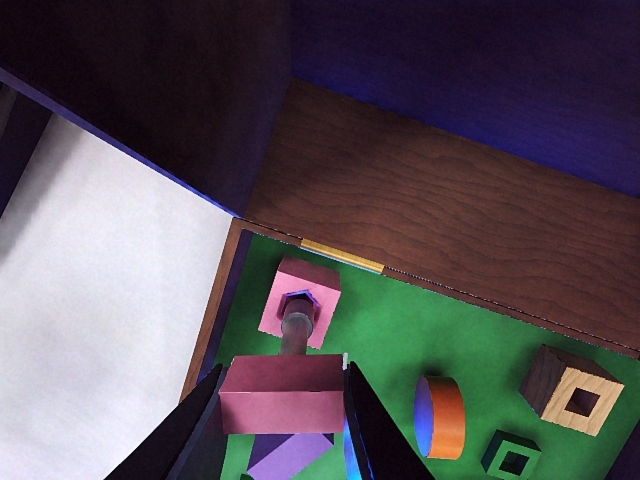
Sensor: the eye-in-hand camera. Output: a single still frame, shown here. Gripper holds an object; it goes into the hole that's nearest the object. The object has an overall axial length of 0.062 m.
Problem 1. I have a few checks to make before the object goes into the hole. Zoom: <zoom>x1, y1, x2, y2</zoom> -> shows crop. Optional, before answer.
<zoom>240, 280, 340, 380</zoom>
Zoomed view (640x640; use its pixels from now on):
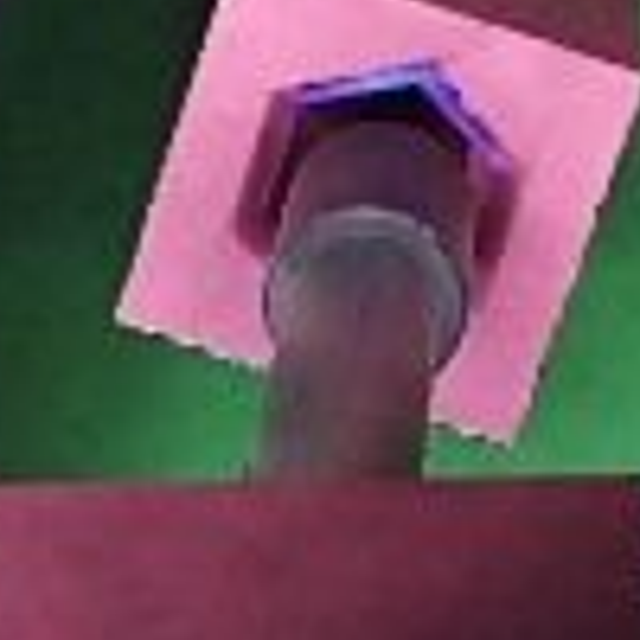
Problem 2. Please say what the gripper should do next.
It's lined up and straight, so slide it straight in.
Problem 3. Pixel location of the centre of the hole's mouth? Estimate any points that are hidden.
(377, 201)
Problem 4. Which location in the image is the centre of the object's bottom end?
(381, 209)
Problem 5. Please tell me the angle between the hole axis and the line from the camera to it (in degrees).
23
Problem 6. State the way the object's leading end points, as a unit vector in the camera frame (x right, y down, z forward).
[0.02, -0.21, 0.98]
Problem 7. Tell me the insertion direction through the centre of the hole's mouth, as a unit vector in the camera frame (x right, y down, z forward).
[0.02, -0.22, 0.98]
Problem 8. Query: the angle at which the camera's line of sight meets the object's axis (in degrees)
23
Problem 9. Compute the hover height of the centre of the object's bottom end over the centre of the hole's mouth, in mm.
1.0
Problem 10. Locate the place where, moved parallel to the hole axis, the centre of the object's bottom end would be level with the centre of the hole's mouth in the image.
(382, 203)
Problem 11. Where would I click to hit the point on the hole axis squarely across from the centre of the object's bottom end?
(376, 208)
